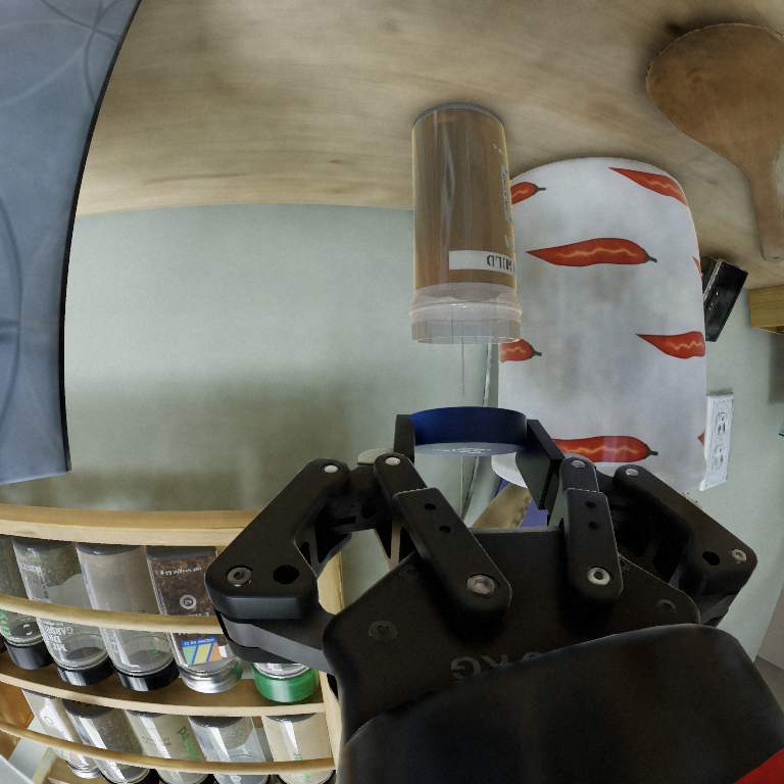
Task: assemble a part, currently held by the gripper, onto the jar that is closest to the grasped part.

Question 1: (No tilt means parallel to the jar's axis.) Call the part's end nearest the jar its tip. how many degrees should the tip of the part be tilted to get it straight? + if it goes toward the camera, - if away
+18.0°
